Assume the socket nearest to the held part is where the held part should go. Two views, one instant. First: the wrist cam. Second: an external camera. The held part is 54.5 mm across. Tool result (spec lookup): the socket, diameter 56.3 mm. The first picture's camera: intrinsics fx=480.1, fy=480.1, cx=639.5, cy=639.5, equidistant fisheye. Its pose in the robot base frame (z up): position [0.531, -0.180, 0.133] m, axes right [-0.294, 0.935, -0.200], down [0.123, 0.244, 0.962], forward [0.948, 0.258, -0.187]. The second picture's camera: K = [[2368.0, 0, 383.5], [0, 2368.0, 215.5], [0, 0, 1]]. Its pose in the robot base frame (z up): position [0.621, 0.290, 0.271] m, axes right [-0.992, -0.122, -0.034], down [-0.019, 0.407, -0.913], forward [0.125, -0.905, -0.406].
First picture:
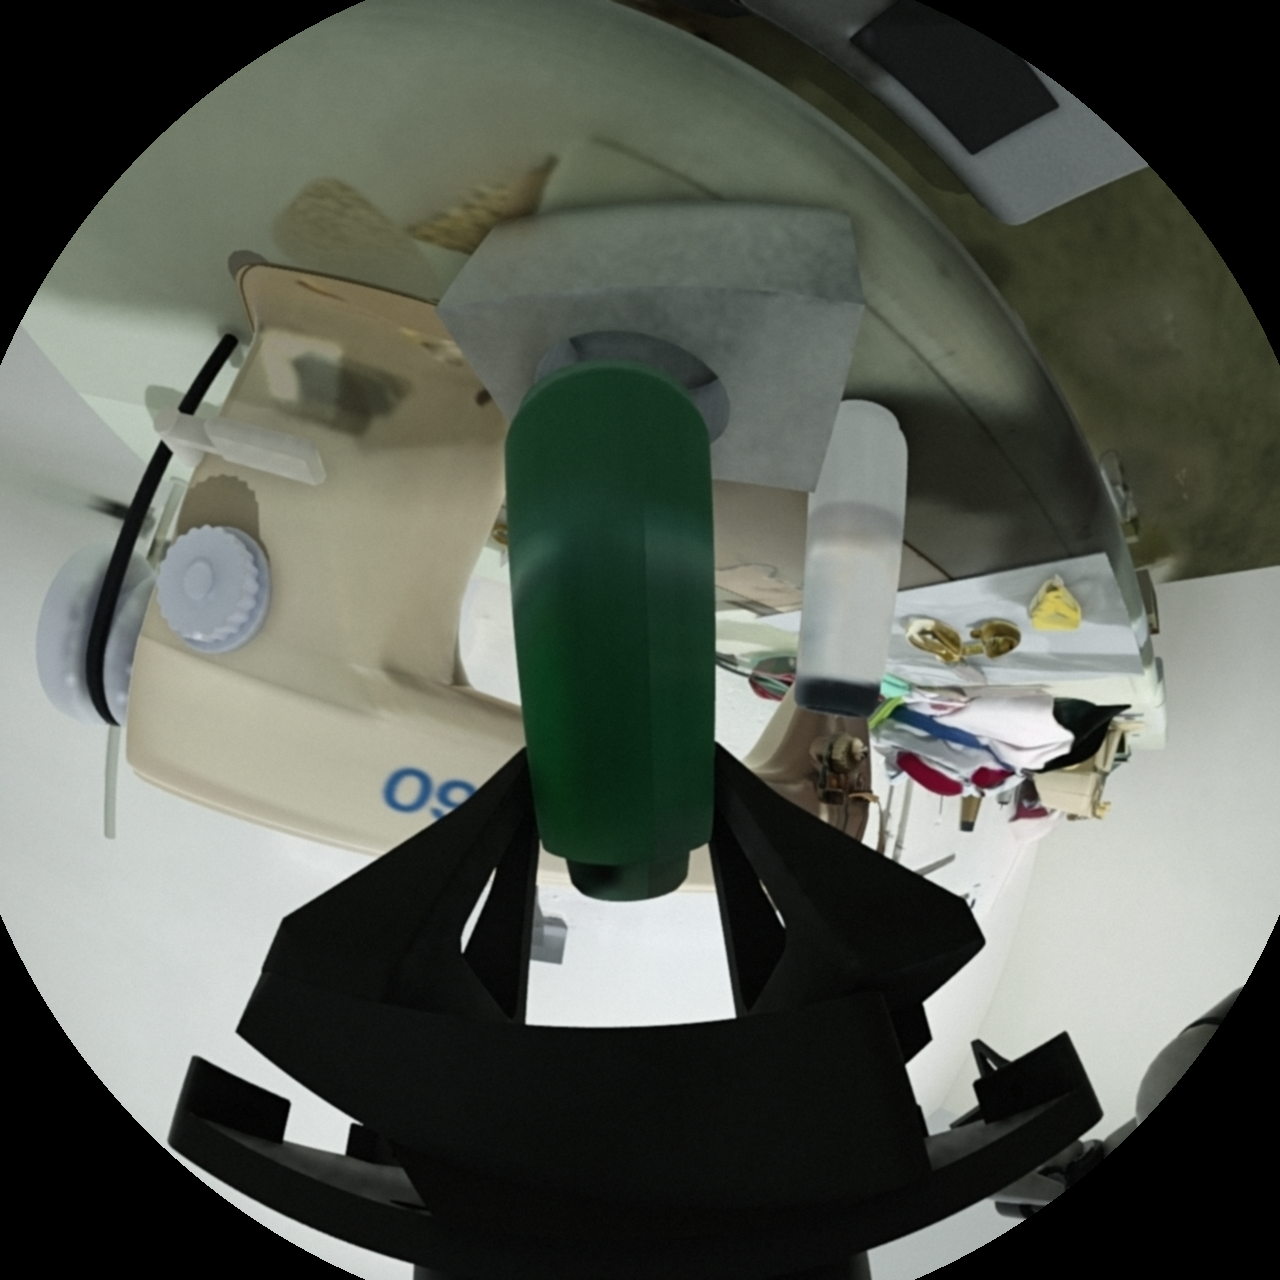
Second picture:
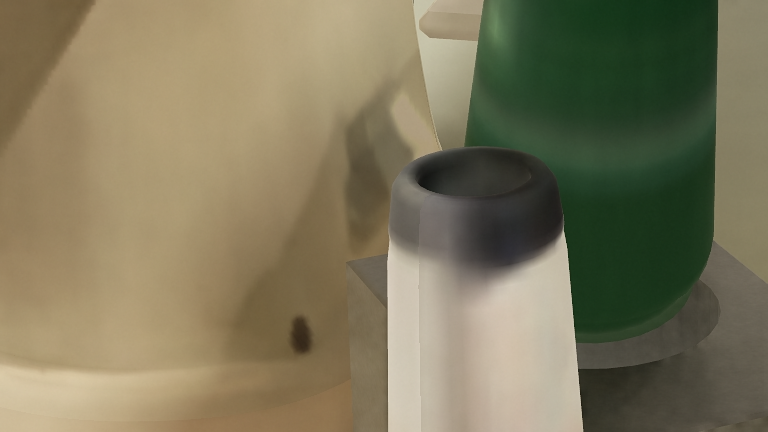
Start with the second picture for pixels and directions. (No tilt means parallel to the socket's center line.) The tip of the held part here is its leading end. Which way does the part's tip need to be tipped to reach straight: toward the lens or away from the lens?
Toward the lens, by 14°.
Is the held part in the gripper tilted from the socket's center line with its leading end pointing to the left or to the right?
Left
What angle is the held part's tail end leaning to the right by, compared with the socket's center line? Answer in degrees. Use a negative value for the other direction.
3
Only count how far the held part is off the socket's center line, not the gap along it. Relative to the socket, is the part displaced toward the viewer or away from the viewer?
Away from the viewer
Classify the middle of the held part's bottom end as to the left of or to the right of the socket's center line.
Left
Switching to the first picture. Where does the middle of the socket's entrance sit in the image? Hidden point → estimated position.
[630, 402]
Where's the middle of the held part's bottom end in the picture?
[606, 418]
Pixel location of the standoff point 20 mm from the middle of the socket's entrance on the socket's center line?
[614, 458]
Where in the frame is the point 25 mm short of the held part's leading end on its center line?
[609, 495]
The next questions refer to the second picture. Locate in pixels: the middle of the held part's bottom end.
[580, 268]
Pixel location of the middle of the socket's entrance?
[587, 307]
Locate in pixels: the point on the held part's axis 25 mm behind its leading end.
[587, 175]
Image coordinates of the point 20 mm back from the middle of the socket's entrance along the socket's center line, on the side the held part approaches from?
[587, 222]
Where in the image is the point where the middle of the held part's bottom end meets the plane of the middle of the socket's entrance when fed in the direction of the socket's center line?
[580, 296]
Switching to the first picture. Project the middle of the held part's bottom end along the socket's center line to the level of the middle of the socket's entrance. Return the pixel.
[611, 400]
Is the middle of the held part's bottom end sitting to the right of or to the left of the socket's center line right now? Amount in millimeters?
Left, 5.3 mm
